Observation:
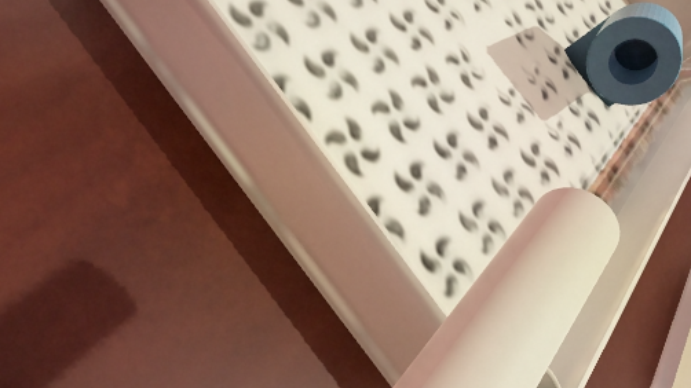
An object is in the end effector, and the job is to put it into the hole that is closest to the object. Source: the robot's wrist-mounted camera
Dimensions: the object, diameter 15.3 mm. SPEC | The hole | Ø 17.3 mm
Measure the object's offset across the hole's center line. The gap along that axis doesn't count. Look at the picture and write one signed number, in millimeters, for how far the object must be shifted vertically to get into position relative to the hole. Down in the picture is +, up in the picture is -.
+3 mm

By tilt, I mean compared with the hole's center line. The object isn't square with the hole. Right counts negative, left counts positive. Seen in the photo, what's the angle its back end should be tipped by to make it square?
-10°

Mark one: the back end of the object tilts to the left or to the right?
left

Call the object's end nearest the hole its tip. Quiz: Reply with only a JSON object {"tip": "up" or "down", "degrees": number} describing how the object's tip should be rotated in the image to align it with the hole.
{"tip": "down", "degrees": 11}

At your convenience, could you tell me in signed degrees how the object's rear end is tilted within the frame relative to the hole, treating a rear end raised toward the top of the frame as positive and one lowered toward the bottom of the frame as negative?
-11°

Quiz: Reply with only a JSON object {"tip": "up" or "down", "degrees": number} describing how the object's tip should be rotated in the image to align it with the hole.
{"tip": "down", "degrees": 11}
